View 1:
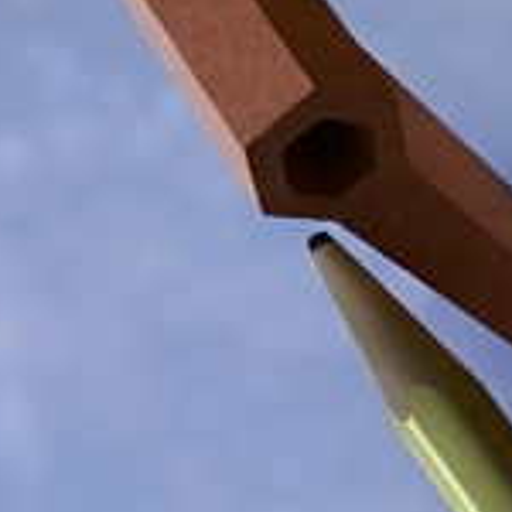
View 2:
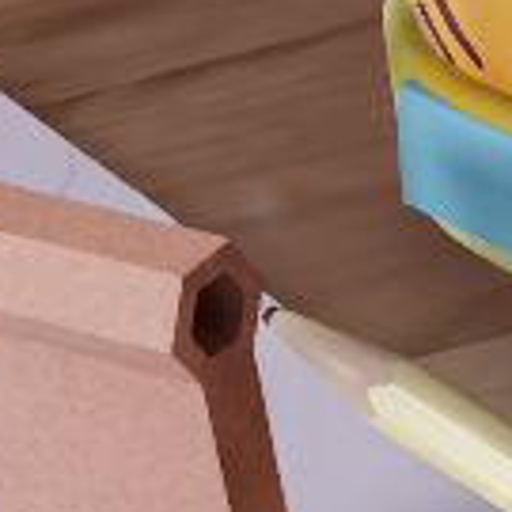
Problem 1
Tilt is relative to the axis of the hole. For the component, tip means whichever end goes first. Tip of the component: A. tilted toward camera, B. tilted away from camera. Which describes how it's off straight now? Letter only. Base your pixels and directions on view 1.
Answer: A
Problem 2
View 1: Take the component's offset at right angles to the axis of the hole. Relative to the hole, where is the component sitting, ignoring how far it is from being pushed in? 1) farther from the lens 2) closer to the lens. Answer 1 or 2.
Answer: 2
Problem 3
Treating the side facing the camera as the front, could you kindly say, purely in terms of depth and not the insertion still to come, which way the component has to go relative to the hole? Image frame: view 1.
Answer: Toward the back
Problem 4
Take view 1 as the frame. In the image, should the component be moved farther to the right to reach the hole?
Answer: Yes
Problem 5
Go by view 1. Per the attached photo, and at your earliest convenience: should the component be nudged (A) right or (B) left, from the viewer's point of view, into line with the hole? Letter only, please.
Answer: A
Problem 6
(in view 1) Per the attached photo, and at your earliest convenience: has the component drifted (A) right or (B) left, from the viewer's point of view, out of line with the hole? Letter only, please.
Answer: B
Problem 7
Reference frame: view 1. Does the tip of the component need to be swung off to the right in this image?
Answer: Yes.
